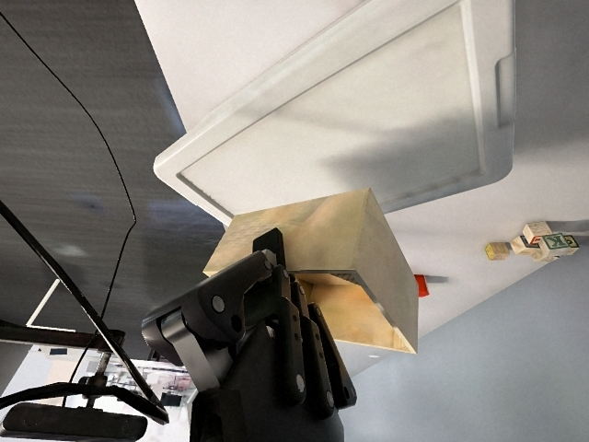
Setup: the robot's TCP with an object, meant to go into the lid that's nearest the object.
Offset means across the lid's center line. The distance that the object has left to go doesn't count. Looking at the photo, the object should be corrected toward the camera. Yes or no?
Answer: Yes

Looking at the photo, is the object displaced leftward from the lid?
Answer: No

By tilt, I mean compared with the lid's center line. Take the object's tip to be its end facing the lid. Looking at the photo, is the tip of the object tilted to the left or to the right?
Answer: To the right.

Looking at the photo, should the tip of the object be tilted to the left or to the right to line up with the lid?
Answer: To the left.

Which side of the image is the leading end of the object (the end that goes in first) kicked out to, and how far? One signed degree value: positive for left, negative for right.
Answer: -13°
